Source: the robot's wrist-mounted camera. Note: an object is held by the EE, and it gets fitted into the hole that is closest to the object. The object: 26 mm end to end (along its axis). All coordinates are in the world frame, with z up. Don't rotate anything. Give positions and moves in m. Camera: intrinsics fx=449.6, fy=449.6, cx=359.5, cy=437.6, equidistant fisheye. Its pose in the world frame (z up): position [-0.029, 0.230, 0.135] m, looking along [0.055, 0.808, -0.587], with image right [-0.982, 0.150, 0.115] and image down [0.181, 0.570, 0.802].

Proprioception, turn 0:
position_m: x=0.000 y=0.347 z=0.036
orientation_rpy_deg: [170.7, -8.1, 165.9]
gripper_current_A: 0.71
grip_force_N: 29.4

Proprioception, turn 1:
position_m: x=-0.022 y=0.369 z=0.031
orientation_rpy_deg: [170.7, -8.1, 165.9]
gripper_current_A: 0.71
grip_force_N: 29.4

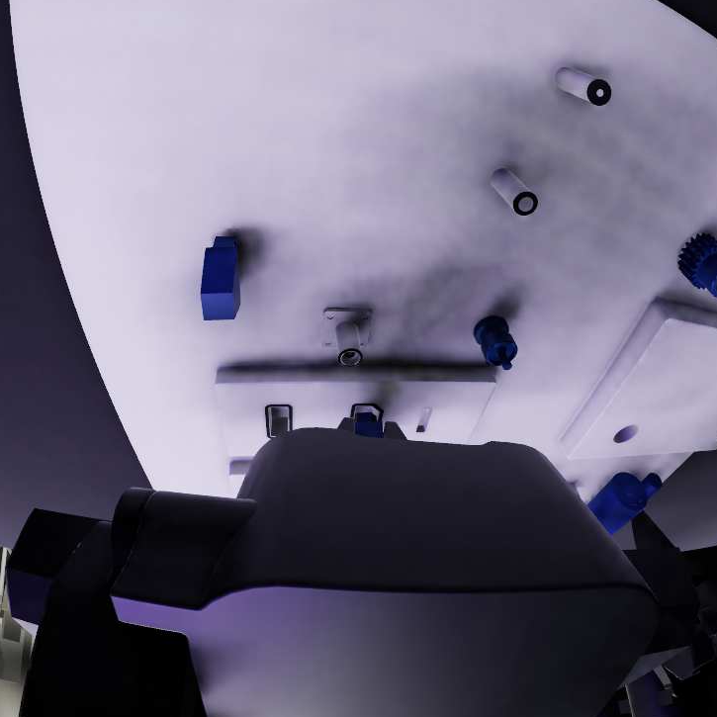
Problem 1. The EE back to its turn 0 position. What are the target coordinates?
x=0.000 y=0.347 z=0.036
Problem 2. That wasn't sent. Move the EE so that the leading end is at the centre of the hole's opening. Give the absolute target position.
x=-0.022 y=0.369 z=0.026
